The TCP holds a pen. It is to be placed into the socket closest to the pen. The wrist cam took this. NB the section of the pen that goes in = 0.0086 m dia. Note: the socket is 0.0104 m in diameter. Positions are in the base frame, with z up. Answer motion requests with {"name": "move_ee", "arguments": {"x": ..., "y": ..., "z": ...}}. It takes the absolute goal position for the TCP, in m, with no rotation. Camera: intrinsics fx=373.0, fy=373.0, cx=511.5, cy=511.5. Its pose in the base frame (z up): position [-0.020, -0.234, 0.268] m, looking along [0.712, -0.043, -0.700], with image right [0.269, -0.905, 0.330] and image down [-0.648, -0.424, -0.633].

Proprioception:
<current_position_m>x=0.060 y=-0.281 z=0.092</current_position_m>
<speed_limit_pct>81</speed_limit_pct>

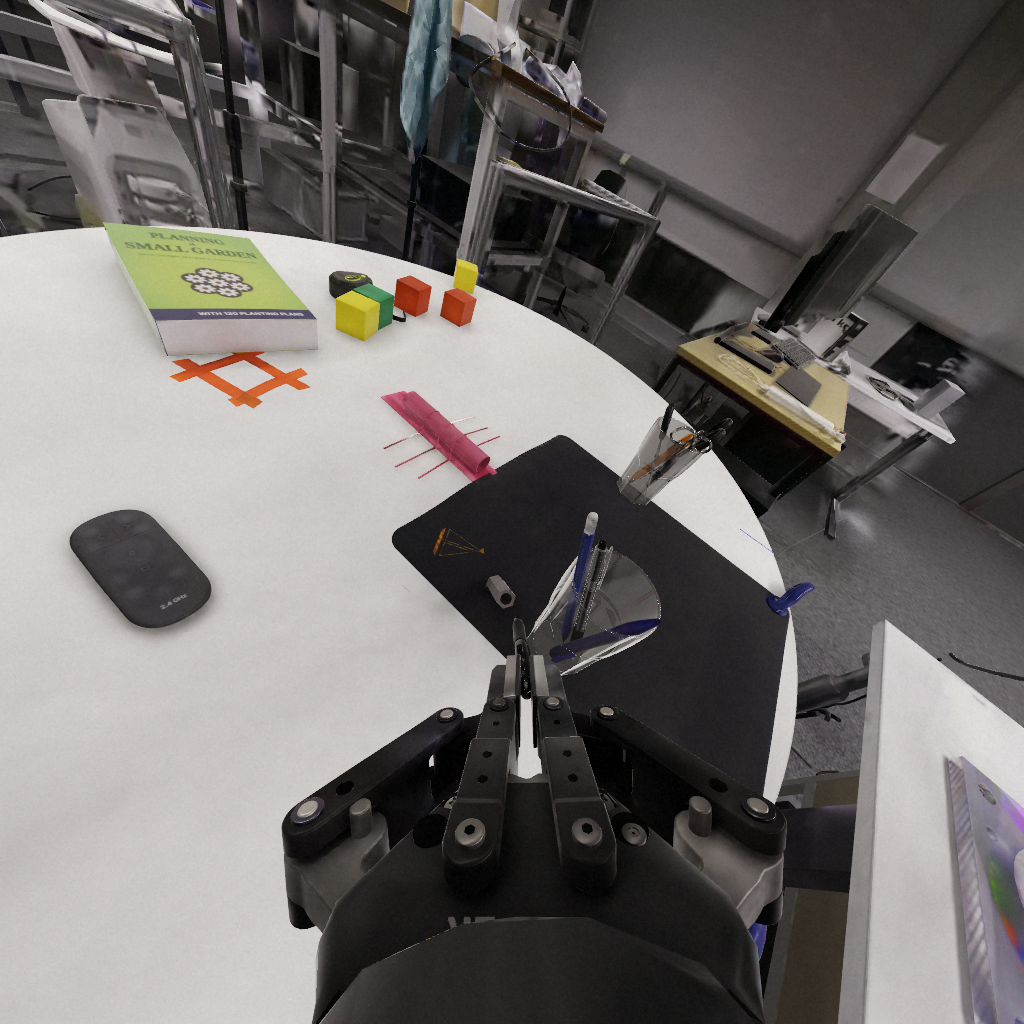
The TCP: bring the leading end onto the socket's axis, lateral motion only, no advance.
{"name": "move_ee", "arguments": {"x": 0.062, "y": -0.275, "z": 0.095}}
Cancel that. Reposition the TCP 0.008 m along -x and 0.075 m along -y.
{"name": "move_ee", "arguments": {"x": 0.052, "y": -0.356, "z": 0.092}}
